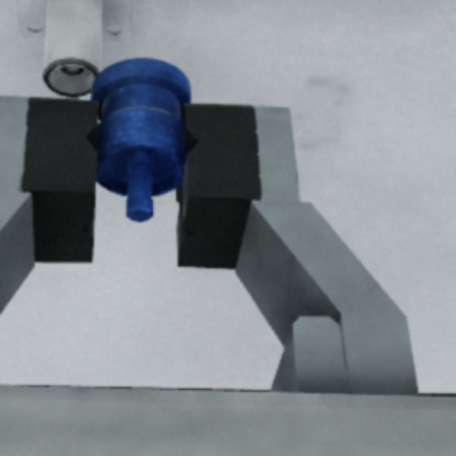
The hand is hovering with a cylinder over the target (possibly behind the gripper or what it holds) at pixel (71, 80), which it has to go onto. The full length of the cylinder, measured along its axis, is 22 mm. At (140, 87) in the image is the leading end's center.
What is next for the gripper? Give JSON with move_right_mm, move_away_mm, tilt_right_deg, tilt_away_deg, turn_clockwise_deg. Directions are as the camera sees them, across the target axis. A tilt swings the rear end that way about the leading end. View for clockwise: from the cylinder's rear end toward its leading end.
{"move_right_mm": -10.0, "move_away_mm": -1.2, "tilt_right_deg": 0, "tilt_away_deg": 0, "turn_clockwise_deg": 0}
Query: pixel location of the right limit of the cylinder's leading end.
(190, 88)
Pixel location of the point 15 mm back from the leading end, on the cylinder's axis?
(140, 172)
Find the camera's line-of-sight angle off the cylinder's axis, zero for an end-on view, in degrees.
51
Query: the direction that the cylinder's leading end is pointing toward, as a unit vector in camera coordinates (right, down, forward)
[0.00, -0.79, 0.62]
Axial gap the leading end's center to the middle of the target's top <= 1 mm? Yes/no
yes
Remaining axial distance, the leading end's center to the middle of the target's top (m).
0.000 m
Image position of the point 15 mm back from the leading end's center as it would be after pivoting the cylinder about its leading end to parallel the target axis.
(141, 172)
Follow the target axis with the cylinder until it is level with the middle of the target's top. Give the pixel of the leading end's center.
(140, 86)
